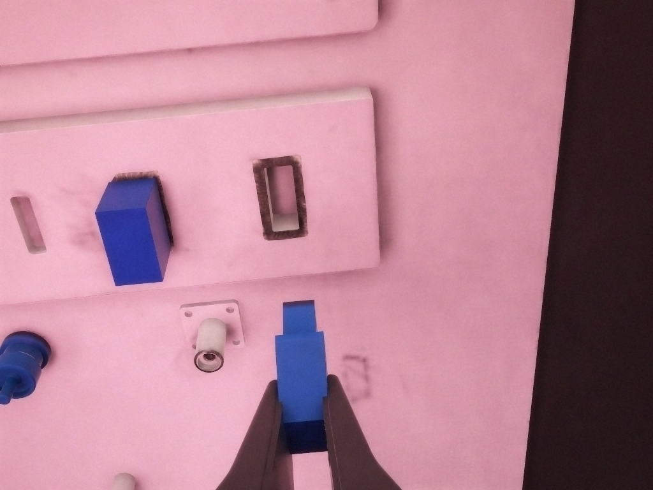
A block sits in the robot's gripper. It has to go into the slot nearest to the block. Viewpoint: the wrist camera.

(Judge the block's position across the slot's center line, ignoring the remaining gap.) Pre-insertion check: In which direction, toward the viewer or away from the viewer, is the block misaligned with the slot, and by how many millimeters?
Away from the viewer, 8.7 mm

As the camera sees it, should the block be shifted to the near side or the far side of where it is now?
the near side

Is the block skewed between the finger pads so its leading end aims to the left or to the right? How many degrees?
0 deg

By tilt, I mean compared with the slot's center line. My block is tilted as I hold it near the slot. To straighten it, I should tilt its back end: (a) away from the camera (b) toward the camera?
b

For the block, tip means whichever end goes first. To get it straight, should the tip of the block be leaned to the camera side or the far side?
Lean it 7° to the far side.

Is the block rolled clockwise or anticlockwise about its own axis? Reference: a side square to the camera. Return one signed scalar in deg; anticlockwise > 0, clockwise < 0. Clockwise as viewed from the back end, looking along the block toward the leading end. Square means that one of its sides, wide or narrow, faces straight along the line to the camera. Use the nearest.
3
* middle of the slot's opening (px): (282,200)
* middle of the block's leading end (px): (302,332)
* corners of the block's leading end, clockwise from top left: (282,302), (314,299), (320,359), (291,362)
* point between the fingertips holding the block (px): (308,403)
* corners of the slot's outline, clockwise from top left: (263,167), (292,164), (299,230), (272,233)
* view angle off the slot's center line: 28 deg
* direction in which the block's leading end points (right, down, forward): [-0.06, -0.63, 0.78]
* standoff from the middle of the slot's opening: 43.9 mm
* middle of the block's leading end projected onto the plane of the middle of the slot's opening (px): (296,228)
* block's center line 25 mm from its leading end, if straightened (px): (307,418)
